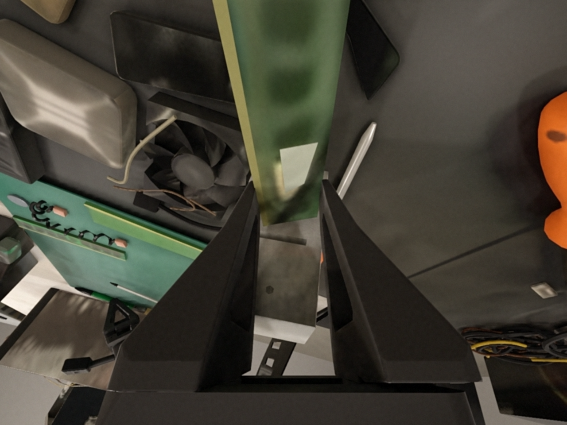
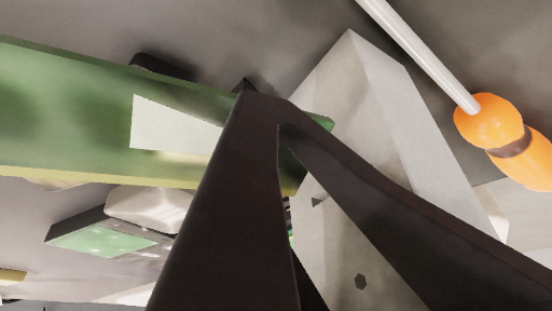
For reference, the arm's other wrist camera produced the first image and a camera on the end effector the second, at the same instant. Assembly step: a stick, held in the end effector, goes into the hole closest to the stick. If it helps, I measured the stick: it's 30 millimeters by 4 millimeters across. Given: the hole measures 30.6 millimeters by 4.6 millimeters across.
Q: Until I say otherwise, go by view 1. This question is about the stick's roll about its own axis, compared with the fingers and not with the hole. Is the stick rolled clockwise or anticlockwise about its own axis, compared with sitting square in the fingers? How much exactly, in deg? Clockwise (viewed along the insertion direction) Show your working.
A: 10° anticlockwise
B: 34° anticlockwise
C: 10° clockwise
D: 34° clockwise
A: Across its leading end, its midline runs from (262,223) to (316,214)
Square in the fingers, that would run from (262,219) to (317,218)
So it's rolled about 10° anticlockwise
Final answer: A
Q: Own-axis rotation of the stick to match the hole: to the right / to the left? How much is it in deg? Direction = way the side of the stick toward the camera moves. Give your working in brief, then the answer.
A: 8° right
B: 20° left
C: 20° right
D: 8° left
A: Across its leading end, its midline runs from (262,223) to (316,214)
Matched to the hole, that would run from (263,215) to (317,222)
So it's rolled about 20° to the right
Final answer: B
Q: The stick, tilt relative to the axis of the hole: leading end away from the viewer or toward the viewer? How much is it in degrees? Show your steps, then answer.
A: If it were straight, the stick would be seen about 37° from end-on
It's seen about 31° from end-on
Its back end leans 37 - 31 = 6° toward the viewer, so its leading end points away from the viewer
Final answer: away, 6°
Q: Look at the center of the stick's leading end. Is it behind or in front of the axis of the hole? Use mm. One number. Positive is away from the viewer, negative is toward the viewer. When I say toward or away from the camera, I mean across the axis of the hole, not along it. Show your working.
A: View 1: leading end at (289,218), hole at (280,237)
View 2: leading end at (311,159), hole at (338,184)
Let g be the gap along the axis, d the offset away from view 1's camera, and s the offset to the right in view 1
s ≈ 3.7 mm
In view 1 it looks 10.9 mm out along the axis: 0.54 g + 0.84 d - 0.02 s = 10.9
In view 2 it looks -5.3 mm across the axis (down is positive): -0.73 d - 0.68 s = -5.3
Solving: g = 14.4 mm, d = 3.8 mm
Final answer: 3.8
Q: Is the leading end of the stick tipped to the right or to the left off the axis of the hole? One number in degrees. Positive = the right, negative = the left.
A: 5
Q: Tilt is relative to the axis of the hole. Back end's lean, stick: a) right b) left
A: b
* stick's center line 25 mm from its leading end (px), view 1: (288,190)
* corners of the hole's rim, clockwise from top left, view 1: (256,230), (306,239), (305,246), (254,236)
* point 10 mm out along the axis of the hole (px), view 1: (281,228)
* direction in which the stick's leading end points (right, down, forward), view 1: [0.04, 0.54, 0.84]
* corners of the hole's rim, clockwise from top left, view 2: (310,197), (370,157), (374,169), (312,207)
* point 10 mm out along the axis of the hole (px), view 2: (316,178)
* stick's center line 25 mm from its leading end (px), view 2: (239,148)
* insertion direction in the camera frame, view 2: [0.84, 0.27, 0.46]
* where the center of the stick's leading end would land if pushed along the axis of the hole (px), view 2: (343,170)
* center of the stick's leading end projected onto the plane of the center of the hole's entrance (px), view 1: (287,233)
